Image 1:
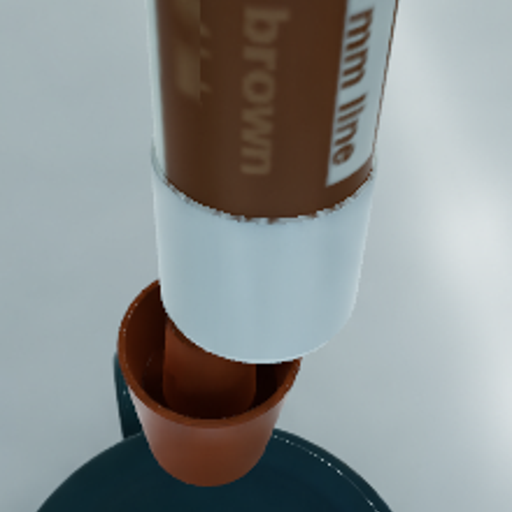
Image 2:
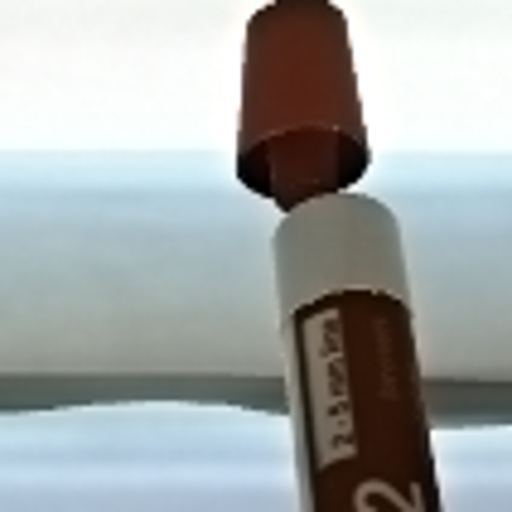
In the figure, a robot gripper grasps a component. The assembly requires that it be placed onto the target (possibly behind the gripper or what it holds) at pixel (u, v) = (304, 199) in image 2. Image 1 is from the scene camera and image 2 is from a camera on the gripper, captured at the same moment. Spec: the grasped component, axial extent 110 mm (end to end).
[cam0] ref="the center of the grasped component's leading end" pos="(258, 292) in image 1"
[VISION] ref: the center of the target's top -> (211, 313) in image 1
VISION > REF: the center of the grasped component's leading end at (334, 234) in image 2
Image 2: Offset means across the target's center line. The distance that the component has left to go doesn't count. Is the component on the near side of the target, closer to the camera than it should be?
No
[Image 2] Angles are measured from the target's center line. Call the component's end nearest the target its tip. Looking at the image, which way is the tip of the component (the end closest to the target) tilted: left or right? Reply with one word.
left
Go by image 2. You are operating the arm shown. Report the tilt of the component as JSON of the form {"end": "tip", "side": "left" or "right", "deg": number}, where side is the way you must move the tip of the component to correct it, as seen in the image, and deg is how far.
{"end": "tip", "side": "right", "deg": 3.0}
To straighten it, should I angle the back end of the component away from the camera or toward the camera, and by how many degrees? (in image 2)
Away from the camera, 10.7 degrees
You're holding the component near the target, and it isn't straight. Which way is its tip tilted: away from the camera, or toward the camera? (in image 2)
away
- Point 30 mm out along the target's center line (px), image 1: (218, 86)
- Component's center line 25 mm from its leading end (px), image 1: (270, 52)
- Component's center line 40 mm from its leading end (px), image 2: (368, 482)
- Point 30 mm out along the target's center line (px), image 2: (315, 398)
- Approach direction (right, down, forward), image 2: [0.00, -0.95, 0.32]
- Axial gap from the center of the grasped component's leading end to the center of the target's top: 4.7 mm
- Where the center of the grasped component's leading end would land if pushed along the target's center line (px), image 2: (332, 204)
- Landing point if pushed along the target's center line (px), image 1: (255, 318)
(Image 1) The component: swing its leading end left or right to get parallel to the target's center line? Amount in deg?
Left, 1.9 deg
